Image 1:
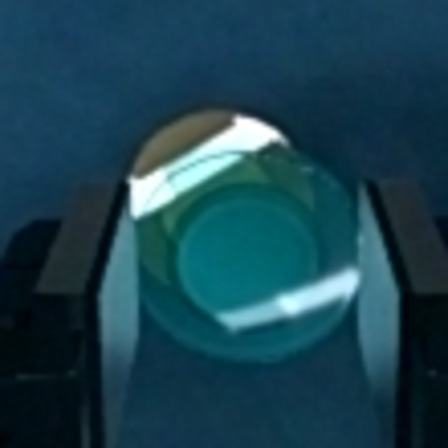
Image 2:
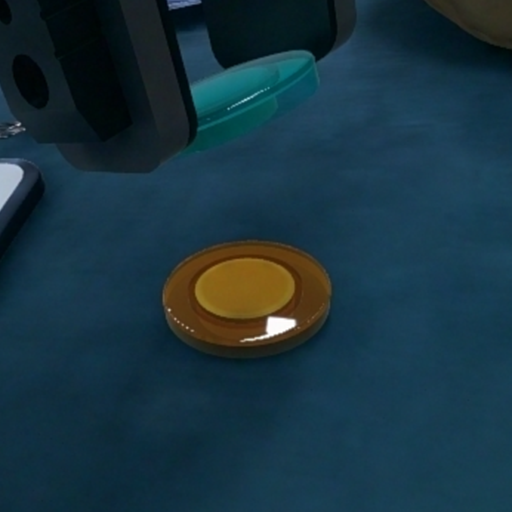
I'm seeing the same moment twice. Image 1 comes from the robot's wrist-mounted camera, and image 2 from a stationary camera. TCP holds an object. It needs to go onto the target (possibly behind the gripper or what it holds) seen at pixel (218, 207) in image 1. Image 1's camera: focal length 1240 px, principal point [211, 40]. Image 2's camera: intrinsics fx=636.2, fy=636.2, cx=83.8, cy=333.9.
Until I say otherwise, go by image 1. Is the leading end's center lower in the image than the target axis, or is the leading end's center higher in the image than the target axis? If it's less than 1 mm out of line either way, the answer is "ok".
ok
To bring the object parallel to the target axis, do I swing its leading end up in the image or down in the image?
down
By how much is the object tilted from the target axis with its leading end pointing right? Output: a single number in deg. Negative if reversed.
-1
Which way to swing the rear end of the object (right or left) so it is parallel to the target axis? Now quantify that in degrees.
left, 1°
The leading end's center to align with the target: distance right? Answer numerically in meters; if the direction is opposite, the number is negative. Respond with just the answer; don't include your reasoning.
-0.0045
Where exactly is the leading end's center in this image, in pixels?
[246, 242]
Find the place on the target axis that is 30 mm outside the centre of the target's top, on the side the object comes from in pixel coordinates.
[213, 240]
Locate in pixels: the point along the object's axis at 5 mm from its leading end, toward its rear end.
[247, 260]
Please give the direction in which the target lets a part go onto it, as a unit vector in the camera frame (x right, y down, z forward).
[0.03, -0.01, 1.00]
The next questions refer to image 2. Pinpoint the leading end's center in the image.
[217, 129]
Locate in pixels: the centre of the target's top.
[243, 282]
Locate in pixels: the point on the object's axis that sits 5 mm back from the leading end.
[206, 97]
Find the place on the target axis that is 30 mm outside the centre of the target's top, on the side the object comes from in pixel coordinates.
[235, 129]
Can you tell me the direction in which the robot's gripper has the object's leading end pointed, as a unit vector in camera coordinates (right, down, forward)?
[0.40, 0.82, 0.42]
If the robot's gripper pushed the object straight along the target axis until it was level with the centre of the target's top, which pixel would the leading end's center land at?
[228, 295]
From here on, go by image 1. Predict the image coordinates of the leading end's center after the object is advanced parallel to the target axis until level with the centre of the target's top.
[246, 206]
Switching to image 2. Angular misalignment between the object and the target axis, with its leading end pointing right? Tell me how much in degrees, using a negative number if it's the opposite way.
+14
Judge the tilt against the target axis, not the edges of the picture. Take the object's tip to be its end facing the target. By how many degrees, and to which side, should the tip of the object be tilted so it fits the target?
14° to the left
